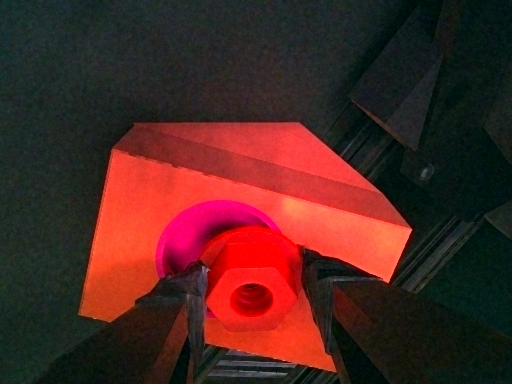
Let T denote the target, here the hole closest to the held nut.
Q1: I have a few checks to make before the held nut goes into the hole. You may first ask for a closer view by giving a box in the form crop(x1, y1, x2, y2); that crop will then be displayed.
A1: crop(100, 100, 380, 380)
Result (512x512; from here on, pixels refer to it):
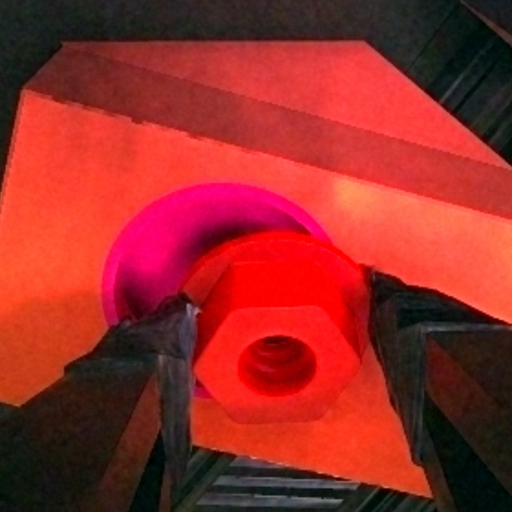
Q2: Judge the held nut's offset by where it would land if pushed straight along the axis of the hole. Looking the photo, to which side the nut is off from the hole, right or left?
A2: Right
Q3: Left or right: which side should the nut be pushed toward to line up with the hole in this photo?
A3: left
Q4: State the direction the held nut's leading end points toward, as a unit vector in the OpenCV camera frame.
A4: [-0.05, -0.48, 0.88]
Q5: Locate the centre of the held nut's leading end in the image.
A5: [273, 313]
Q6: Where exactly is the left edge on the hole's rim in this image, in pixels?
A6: [114, 296]
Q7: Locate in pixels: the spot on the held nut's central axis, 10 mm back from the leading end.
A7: [276, 352]
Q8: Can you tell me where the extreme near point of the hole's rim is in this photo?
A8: [223, 194]
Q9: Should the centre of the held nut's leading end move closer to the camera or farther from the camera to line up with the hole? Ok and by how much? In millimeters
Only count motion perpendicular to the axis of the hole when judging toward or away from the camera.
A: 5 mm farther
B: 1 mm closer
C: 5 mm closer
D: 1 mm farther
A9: B
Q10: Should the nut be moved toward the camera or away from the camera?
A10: toward the camera
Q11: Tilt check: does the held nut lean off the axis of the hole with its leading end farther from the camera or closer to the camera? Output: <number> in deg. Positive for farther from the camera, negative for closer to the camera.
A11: -9
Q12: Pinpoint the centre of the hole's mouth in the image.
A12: [224, 296]
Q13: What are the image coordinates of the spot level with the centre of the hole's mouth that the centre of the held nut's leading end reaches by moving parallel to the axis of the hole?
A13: [273, 303]
